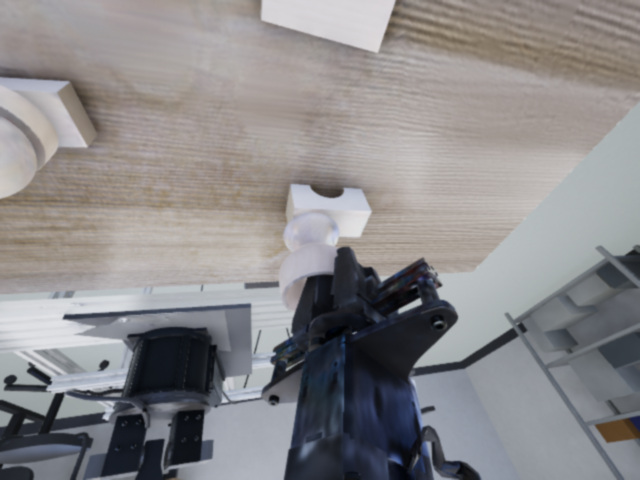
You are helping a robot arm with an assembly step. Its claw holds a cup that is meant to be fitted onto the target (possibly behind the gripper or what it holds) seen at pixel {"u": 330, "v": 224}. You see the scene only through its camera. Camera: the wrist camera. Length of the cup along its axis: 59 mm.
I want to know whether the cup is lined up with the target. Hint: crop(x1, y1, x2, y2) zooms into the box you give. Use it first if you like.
crop(170, 170, 370, 370)
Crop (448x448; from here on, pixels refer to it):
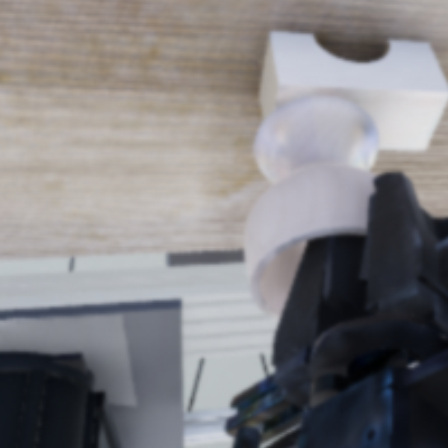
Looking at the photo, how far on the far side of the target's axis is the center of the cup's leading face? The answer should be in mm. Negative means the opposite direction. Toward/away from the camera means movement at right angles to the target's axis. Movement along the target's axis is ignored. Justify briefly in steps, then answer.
Leading end at [316, 143], target at [358, 120]
Gap along the axis ≈ 3.9 mm
Pushed straight on, it lands at [315, 135]
Its miss has a component of 3.3 px farther from the camera
Scale that way ≈ 1.97 px/mm
Offset = 3.3 / 1.97 = 1.7 mm
=> 1.7
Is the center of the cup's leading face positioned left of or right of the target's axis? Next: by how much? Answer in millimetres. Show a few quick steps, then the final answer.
Leading end at [316, 143], target at [358, 120]
Gap along the axis ≈ 3.9 mm
Pushed straight on, it lands at [315, 135]
Its miss has a component of 45.8 px left
Scale that way ≈ 2.85 px/mm
Offset = 45.8 / 2.85 = 16.1 mm
=> Left, 16.1 mm
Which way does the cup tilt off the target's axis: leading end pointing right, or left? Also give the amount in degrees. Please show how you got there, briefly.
Leading end at [316, 143]
30 mm back along its center line: [325, 207]
If it were straight, that would be at [331, 211]
The difference has a component of 4.2 px left
At about 3.19 px/mm, that's 4.2 / 3.19 = 1.3 mm
Its rear end leans asin(1.3 / 30) = 2° that way, so its leading end points right
=> Right, 2°
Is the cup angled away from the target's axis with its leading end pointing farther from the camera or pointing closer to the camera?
Farther
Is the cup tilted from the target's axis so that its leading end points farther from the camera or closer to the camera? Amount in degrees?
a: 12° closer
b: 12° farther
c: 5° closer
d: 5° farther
d
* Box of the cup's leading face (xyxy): [254, 93, 378, 186]
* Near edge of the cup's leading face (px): [303, 95]
